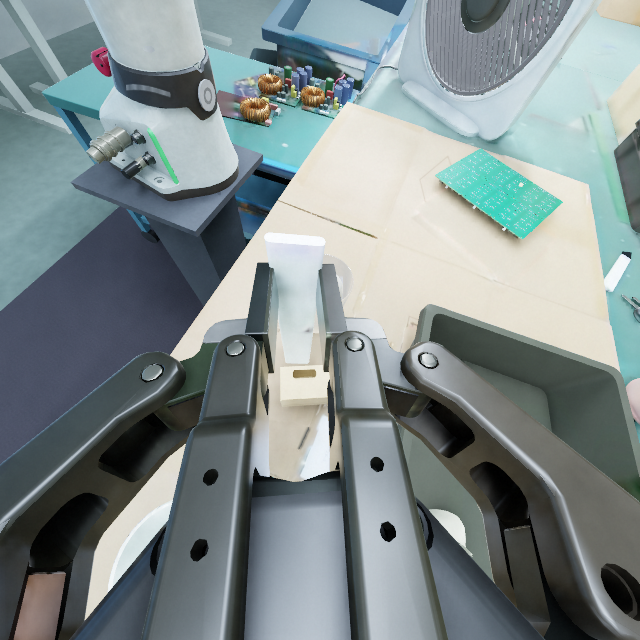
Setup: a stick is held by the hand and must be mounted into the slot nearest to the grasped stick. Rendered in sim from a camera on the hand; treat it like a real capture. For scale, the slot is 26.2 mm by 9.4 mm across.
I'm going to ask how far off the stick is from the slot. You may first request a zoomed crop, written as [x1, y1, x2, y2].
[240, 300, 340, 400]
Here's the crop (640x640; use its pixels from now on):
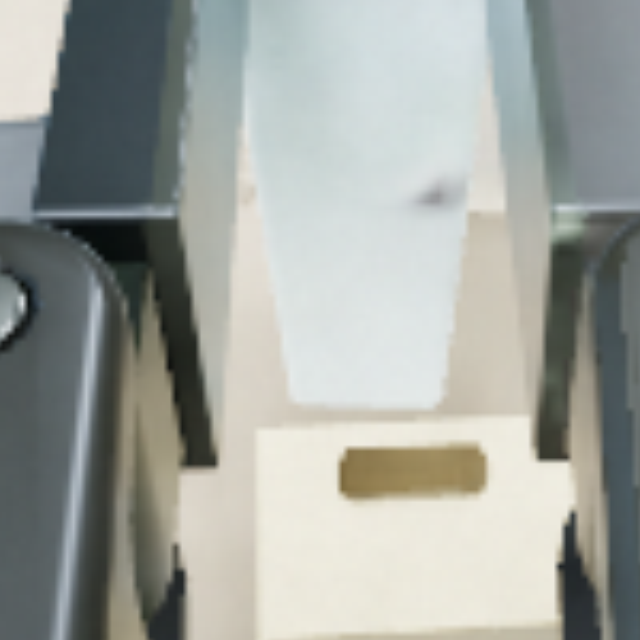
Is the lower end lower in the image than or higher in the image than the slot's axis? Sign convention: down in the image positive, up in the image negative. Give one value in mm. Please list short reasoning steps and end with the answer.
Lower end at (366, 392), slot at (413, 472)
Gap along the axis ≈ 61.4 mm
Pushed straight in, it lands at (359, 495)
Its miss has a component of 24.3 px down in the image
Scale that way ≈ 5.84 px/mm
Offset = 24.3 / 5.84 = 4.2 mm
Final answer: 4.2
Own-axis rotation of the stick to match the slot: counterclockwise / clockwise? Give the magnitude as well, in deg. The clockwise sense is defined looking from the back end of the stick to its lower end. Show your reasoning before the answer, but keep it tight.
Across its lower end, its midline runs from (291, 392) to (441, 393)
Matched to the slot, that would run from (291, 396) to (441, 389)
So it's rolled about 3° clockwise
Final answer: 3° counterclockwise
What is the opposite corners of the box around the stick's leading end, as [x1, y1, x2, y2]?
[291, 378, 441, 407]
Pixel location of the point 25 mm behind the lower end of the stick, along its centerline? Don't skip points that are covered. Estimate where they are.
(367, 337)
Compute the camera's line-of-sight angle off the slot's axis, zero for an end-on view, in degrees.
14
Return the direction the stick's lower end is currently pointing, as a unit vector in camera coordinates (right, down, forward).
[-0.09, 0.42, 0.90]
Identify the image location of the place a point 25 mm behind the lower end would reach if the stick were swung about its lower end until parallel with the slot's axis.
(370, 334)
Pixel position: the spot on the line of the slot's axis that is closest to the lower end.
(434, 365)
